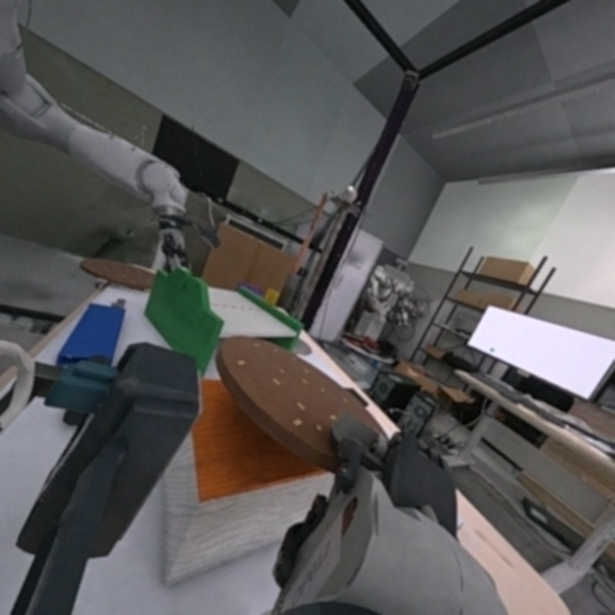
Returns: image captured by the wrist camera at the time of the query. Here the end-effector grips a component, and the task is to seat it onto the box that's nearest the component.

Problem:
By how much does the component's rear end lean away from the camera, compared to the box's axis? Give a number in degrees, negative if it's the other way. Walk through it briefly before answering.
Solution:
Lower end at (303, 395)
10 mm back along its center line: (309, 385)
If it were straight, that would be at (307, 385)
The difference has a component of 0.8 px away from the camera
At about 0.51 px/mm, that's 0.8 / 0.51 = 1.6 mm
Its rear end leans asin(1.6 / 10) = 9° that way, so its lower end points toward the camera
Final answer: 9
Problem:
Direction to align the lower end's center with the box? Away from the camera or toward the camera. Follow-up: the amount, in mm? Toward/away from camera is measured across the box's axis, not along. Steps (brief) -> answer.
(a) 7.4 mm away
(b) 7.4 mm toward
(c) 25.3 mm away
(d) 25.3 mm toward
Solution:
Lower end at (303, 395), box at (300, 417)
Gap along the axis ≈ 37.2 mm
Pushed straight on, it lands at (287, 428)
Its miss has a component of 16.2 px toward the camera
Scale that way ≈ 0.64 px/mm
Offset = 16.2 / 0.64 = 25.3 mm
Final answer: c
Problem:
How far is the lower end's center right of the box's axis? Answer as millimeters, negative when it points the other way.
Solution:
-6.8
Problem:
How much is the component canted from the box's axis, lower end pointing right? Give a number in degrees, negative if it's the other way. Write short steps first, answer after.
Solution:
Lower end at (303, 395)
10 mm back along its center line: (309, 385)
If it were straight, that would be at (307, 385)
The difference has a component of 1.4 px right
At about 1.13 px/mm, that's 1.4 / 1.13 = 1.2 mm
Its rear end leans asin(1.2 / 10) = 7° that way, so its lower end points left
Final answer: -7
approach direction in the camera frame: [-0.40, 0.90, 0.17]
